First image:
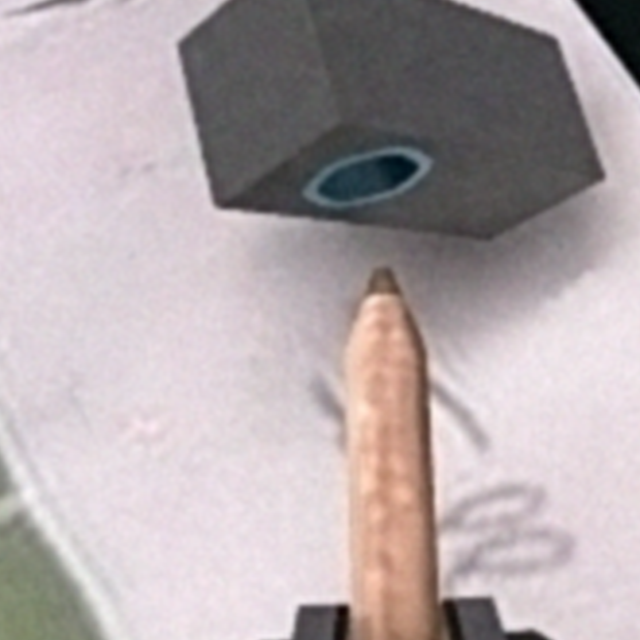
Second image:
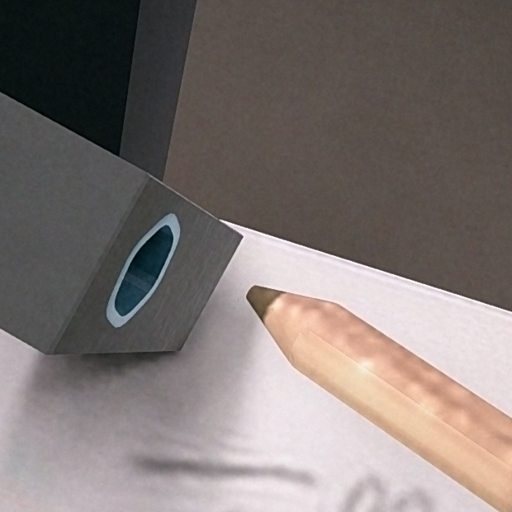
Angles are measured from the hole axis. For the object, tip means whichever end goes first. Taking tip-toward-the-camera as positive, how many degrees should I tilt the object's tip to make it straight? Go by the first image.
8 degrees
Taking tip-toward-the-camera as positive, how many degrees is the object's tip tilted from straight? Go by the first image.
-8 degrees
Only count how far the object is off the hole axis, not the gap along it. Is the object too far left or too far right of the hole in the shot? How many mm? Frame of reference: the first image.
Left, 2 mm
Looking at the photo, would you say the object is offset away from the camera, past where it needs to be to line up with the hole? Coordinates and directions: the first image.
No
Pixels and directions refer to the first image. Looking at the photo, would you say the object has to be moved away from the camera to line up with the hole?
Yes
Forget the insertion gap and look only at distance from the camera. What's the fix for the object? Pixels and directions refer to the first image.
Move it away from the camera.
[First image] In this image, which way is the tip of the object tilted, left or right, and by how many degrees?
Right, 12 degrees
